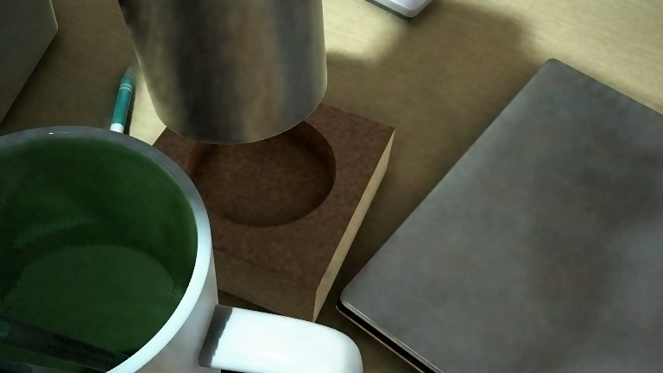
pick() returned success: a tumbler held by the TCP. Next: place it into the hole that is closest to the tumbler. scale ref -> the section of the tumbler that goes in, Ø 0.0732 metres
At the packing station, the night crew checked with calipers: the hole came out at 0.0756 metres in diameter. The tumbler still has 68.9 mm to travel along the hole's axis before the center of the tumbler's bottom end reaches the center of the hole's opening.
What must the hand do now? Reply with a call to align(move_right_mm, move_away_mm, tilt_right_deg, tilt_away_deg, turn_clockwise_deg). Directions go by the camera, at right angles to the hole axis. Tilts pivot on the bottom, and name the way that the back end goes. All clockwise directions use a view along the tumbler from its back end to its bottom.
align(9.0, 14.5, 7, -9, 0)

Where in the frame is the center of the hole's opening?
[262, 165]

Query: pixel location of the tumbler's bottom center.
[241, 90]

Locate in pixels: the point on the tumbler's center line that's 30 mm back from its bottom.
[229, 27]

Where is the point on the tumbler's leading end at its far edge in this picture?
[242, 42]

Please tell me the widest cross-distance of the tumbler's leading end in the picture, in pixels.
173 px

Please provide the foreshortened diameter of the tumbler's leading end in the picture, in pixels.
102 px

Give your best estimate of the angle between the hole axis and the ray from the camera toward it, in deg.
39 degrees

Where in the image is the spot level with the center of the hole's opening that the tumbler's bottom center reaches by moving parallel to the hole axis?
[245, 188]

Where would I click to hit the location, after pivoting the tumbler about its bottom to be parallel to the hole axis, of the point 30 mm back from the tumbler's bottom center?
[238, 34]

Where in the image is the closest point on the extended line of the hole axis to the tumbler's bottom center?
[261, 65]

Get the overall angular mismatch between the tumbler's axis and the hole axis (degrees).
12 degrees
